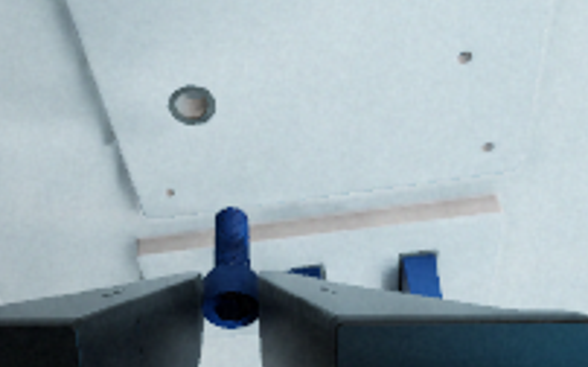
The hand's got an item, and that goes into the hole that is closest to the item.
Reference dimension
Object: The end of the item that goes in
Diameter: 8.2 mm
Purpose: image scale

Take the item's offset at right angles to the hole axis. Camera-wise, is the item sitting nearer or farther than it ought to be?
farther
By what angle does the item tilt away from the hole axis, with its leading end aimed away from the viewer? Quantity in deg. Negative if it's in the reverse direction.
0.6
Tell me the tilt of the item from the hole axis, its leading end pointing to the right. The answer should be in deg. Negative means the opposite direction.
-0.1
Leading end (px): [231, 219]
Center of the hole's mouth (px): [192, 105]
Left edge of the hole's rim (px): [175, 105]
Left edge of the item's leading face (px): [214, 218]
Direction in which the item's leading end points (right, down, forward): [0.07, -0.71, 0.70]
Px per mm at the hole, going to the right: 3.7
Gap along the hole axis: 35 mm
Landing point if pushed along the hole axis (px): [232, 133]
